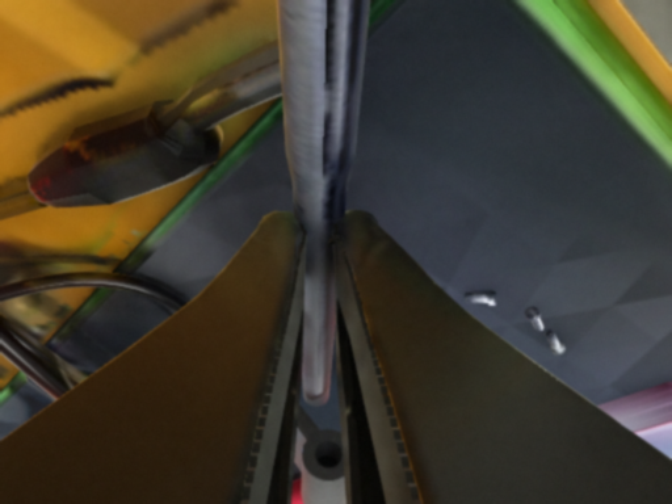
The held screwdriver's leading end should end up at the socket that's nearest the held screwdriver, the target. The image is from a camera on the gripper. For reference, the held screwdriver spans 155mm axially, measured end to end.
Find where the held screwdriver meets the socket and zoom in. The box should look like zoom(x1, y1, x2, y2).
zoom(210, 310, 400, 500)
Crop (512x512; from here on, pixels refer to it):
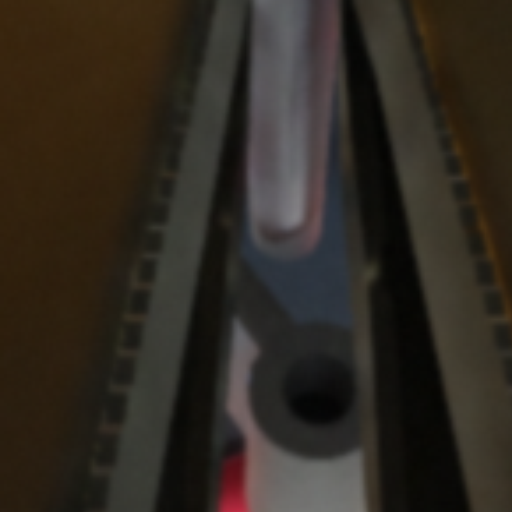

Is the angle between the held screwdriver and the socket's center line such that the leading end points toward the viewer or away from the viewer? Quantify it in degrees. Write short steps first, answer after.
If it were straight, the held screwdriver would be seen about 28° from end-on
It's seen about 16° from end-on
Its back end leans 28 - 16 = 12° toward the viewer, so its leading end points away from the viewer
=> Away, 12 deg

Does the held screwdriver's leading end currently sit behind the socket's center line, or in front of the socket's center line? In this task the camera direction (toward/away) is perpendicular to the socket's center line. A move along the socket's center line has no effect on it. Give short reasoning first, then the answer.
Leading end at [285, 226], socket at [318, 388]
Gap along the axis ≈ 21.4 mm
Pushed straight in, it lands at [281, 319]
Its miss has a component of 66.4 px away from the viewer
Scale that way ≈ 8.75 px/mm
Offset = 66.4 / 8.75 = 7.6 mm
=> Behind

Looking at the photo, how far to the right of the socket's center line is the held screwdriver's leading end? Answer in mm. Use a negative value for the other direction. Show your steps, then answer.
Leading end at [285, 226], socket at [318, 388]
Gap along the axis ≈ 21.4 mm
Pushed straight in, it lands at [281, 319]
Its miss has a component of 42.5 px to the left
Scale that way ≈ 9.13 px/mm
Offset = 42.5 / 9.13 = 4.7 mm
=> -4.7

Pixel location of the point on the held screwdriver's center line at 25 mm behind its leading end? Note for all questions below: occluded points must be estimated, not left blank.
[286, 147]

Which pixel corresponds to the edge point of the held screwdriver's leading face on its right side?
[321, 229]

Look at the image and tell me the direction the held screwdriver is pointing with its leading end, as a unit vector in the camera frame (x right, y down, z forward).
[-0.03, 0.48, 0.87]

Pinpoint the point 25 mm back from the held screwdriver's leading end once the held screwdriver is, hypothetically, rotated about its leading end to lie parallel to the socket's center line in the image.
[292, 92]

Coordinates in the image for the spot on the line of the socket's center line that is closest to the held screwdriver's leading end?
[327, 299]
